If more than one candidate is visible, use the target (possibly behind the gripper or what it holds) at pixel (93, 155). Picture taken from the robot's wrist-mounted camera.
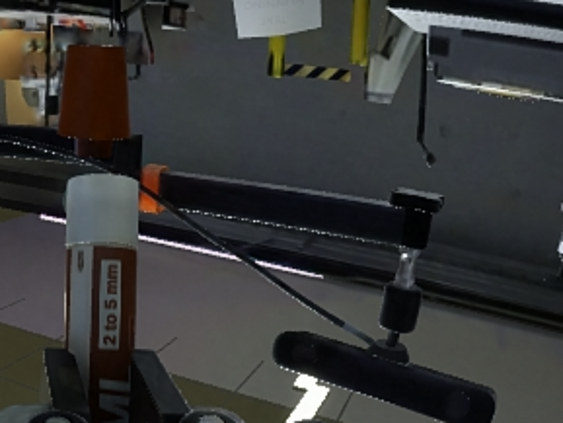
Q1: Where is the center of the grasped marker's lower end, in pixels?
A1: (102, 182)

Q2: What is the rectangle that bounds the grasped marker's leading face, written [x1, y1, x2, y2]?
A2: [67, 173, 138, 190]

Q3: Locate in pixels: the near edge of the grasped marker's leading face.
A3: (103, 173)

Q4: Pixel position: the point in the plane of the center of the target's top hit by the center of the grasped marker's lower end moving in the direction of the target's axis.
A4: (103, 159)

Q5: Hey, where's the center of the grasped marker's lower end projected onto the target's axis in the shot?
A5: (92, 177)

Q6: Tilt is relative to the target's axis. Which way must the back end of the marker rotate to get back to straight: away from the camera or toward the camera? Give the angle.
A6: Away from the camera, 24.5°

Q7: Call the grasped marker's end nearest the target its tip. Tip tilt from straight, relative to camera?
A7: 24.5° away from the camera.

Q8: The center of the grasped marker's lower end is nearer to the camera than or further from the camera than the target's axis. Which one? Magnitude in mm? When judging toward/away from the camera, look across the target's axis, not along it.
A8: Hard to tell from this view: probably between 17 mm nearer and 2 mm nearer. I'd look again from closer, or from another side.

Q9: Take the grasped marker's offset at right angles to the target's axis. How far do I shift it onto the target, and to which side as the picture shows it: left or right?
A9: 3 mm to the left

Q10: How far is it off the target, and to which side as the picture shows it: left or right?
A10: 3 mm to the right
